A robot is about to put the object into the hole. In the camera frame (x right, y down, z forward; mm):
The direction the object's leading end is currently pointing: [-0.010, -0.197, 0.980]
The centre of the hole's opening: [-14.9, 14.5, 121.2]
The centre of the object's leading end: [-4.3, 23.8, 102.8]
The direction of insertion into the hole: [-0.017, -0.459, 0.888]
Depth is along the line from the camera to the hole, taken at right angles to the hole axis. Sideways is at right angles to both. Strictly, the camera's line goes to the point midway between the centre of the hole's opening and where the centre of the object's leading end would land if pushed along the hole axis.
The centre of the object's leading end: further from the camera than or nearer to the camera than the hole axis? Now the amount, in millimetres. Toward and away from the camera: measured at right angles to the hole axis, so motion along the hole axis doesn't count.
1 mm nearer

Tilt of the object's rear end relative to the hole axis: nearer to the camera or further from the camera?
nearer

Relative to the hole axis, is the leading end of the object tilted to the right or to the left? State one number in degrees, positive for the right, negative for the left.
2.2

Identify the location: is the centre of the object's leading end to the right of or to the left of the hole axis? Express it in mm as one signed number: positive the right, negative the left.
10
